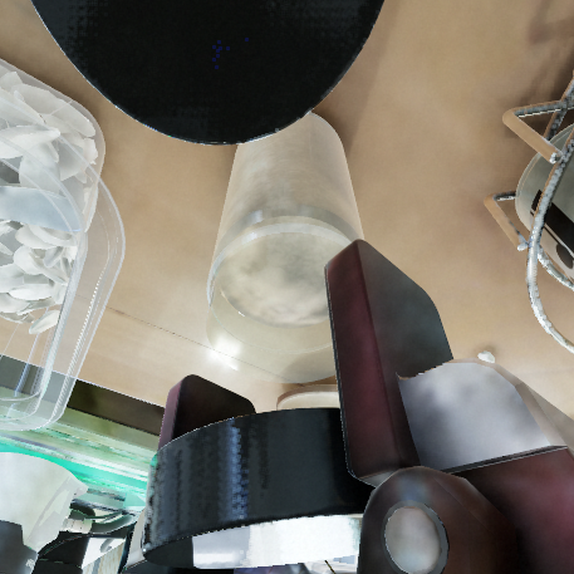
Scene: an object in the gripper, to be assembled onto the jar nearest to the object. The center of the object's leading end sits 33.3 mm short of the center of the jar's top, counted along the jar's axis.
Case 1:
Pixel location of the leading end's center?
(284, 465)
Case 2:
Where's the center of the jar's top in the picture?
(289, 335)
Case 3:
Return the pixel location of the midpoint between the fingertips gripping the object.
(280, 339)
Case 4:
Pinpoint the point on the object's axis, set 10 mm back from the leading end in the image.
(292, 529)
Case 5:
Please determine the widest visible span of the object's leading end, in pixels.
271
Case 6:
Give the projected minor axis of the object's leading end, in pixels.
89
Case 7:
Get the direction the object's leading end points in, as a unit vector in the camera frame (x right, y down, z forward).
[-0.09, -0.81, 0.58]
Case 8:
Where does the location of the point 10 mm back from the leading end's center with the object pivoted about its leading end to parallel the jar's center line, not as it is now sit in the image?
(284, 528)
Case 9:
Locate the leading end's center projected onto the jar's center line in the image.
(290, 473)
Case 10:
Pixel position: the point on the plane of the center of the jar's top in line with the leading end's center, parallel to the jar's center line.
(284, 325)
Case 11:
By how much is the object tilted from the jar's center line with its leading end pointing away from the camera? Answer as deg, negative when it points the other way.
-7
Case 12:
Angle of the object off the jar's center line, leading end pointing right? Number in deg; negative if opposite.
-7
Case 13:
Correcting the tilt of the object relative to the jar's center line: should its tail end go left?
Yes
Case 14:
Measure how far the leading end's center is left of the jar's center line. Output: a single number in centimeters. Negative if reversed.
+0.11
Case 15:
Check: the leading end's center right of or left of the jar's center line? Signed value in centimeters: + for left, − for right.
+0.11
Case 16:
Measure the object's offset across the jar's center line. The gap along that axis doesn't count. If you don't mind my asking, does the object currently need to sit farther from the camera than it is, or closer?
farther
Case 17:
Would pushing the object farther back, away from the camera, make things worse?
No
